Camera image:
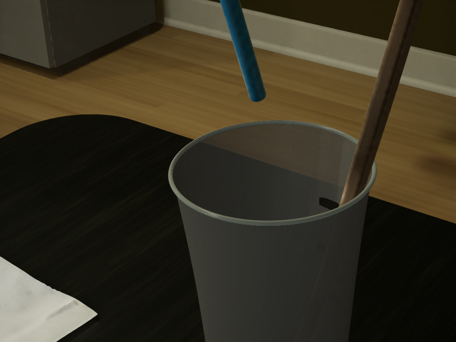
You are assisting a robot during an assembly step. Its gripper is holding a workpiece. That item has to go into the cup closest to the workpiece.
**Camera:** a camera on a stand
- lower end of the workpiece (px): [258, 97]
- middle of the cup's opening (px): [272, 166]
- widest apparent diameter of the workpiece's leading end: 17 px
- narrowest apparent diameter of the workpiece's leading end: 11 px

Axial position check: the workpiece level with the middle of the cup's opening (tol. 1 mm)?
no
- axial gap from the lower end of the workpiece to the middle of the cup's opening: 53.7 mm
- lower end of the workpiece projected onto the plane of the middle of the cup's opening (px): [261, 208]

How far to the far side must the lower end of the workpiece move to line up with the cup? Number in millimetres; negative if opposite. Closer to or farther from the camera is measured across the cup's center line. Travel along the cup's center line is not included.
37.8

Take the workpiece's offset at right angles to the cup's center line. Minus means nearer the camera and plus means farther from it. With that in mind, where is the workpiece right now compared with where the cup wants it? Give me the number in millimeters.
-37.8 mm

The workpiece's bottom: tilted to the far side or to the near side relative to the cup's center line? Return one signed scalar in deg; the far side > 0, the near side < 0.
14.8

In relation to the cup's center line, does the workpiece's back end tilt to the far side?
no

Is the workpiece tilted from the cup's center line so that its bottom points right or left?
right
